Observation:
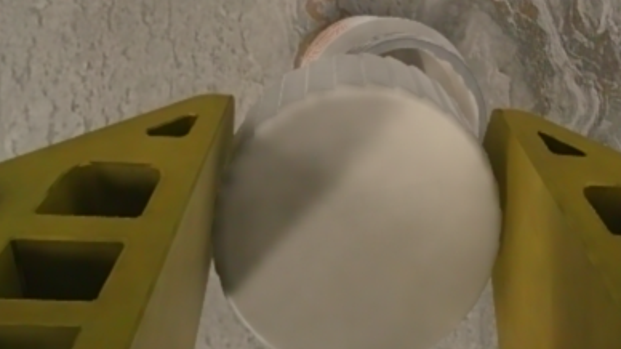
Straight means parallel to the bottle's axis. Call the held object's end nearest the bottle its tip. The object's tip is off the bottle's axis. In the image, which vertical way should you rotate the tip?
Down
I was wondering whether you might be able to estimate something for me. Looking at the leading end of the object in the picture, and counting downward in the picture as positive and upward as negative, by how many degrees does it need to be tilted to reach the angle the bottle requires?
+11°
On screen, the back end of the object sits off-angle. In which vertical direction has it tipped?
Down
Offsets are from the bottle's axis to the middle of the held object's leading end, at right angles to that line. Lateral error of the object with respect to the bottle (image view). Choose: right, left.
Left
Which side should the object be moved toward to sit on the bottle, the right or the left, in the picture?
right
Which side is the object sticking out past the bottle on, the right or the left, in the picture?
left
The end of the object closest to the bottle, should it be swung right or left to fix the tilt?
It should be swung left.
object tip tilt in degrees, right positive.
3
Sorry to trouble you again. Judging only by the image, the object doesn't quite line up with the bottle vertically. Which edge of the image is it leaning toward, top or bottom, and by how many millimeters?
Bottom, 3.4 mm
